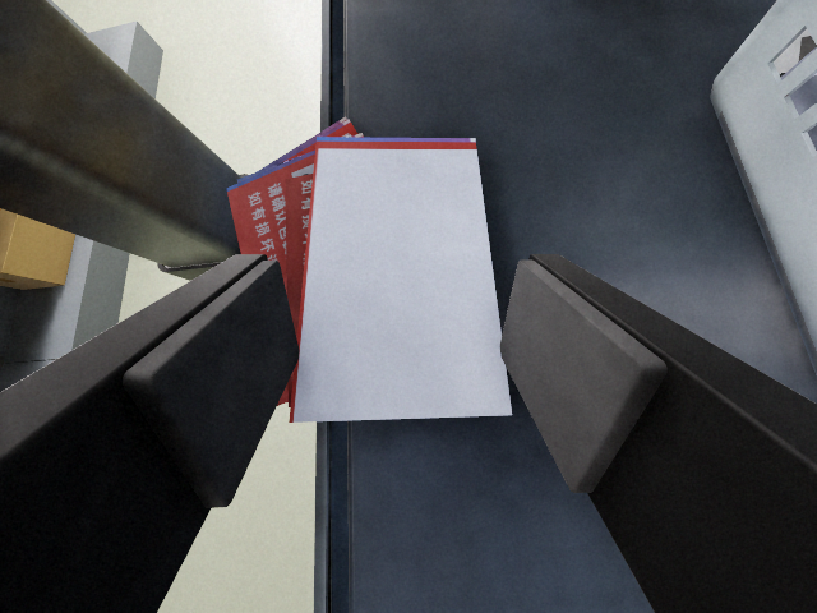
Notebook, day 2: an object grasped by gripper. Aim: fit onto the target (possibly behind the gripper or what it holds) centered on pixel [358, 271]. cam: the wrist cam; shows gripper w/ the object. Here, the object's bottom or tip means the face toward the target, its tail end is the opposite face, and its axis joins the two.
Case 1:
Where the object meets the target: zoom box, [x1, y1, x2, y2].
[150, 0, 620, 470]
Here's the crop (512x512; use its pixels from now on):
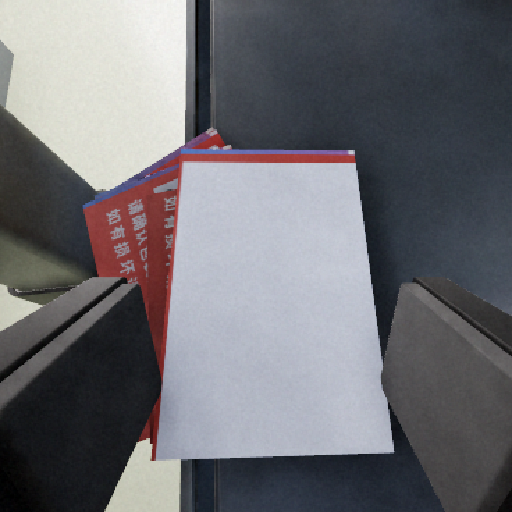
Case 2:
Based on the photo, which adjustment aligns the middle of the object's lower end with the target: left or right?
left
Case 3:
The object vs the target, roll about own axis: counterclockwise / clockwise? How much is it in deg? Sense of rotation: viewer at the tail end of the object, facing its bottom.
4.3° clockwise
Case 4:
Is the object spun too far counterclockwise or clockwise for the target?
Clockwise
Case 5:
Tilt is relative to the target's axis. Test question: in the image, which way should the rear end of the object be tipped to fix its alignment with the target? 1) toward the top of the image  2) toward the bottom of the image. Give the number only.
2
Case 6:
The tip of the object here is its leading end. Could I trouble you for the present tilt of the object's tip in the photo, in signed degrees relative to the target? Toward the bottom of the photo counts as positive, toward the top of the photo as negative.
+6.1°
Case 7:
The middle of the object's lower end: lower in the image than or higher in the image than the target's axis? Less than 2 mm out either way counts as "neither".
neither
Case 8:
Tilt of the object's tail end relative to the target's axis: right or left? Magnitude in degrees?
9.6° right
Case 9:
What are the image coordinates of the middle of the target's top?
[226, 295]
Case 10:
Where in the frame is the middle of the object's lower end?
[270, 277]
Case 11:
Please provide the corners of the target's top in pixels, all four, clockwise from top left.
[145, 193], [295, 164], [332, 427], [148, 445]
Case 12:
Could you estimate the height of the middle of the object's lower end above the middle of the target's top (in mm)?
11.9
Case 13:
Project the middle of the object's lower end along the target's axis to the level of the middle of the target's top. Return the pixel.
[277, 292]
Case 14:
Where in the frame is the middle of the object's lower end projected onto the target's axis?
[213, 281]
